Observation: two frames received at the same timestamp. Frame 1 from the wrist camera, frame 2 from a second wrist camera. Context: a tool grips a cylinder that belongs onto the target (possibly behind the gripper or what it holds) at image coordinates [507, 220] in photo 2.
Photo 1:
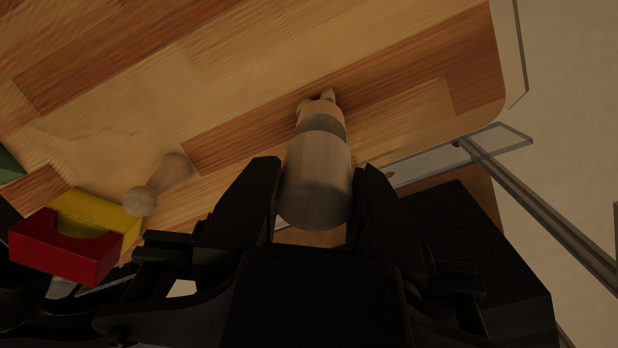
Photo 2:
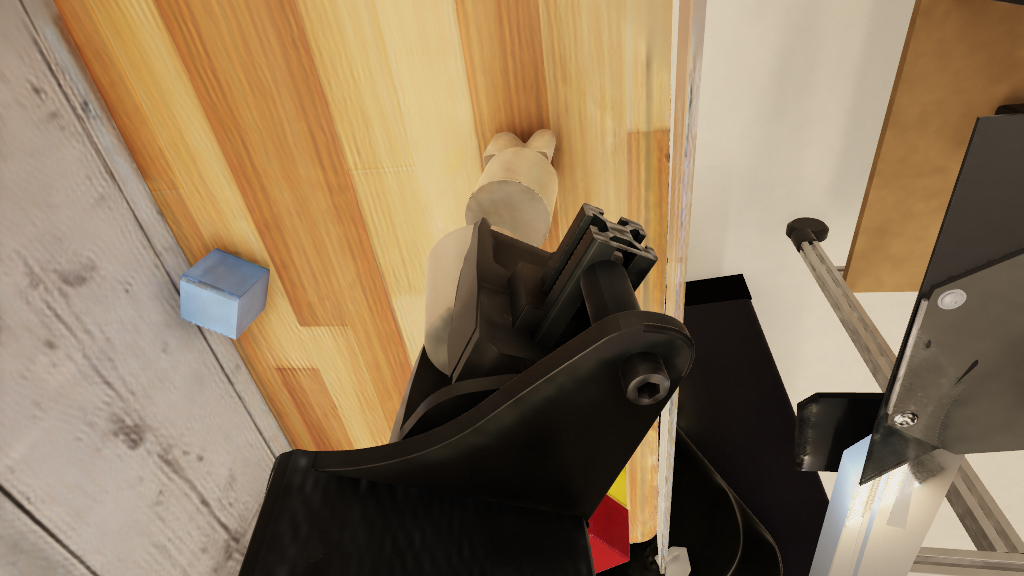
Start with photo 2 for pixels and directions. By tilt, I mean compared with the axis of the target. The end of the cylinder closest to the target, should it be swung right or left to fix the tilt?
It should be swung right.

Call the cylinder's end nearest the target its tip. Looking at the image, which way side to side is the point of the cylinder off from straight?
Left

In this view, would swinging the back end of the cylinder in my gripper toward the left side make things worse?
No

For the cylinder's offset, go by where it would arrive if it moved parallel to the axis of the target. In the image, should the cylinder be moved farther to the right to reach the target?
Yes

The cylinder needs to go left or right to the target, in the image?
Right
